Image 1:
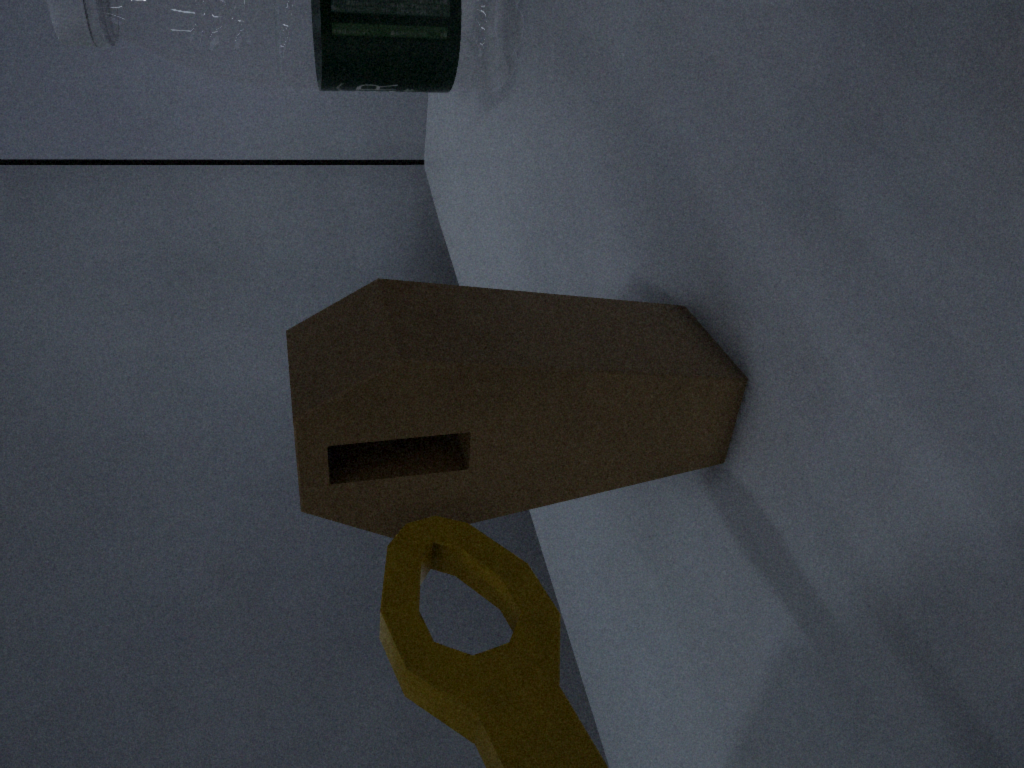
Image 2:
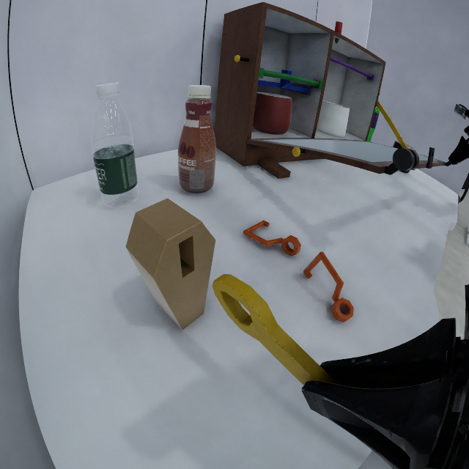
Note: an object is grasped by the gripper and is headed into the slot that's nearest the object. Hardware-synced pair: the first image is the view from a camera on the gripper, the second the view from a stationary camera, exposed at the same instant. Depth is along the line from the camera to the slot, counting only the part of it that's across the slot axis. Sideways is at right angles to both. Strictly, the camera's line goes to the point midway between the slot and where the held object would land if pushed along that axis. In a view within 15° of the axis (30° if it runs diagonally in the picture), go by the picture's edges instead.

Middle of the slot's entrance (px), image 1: [400, 458]
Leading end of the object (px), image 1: [419, 533]
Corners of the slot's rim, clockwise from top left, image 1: [327, 446], [471, 432], [468, 469], [329, 484]
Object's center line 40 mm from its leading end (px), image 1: [514, 709]
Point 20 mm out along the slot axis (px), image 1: [415, 522]
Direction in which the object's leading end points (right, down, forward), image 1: [-0.45, -0.57, 0.69]
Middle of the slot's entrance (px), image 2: [187, 258]
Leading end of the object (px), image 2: [217, 279]
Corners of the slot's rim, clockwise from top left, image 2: [178, 243], [192, 235], [194, 270], [182, 278]
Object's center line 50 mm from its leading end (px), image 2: [280, 345]
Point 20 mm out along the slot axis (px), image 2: [209, 276]
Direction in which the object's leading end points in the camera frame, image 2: [-0.67, -0.65, 0.36]
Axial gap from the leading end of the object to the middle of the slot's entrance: 25.0 mm
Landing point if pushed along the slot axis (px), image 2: [189, 256]
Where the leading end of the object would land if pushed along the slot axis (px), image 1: [400, 451]
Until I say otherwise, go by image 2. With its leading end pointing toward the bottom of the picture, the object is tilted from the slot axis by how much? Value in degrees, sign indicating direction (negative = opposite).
-9
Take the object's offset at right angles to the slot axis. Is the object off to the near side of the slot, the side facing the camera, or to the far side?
far
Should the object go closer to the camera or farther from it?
Closer
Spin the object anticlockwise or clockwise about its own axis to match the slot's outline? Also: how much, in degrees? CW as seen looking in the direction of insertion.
Anticlockwise, 1°
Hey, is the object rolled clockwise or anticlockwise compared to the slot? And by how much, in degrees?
Clockwise, 1°
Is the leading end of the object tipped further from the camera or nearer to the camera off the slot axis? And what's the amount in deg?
Nearer, 9°
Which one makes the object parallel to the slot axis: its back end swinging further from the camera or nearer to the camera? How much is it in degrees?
Nearer, 9°
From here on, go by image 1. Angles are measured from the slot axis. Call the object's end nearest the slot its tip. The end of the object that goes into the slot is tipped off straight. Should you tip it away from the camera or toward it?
away
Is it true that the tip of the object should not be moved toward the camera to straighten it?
Yes
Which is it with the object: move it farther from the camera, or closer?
Move it farther from the camera, 1.8 mm.
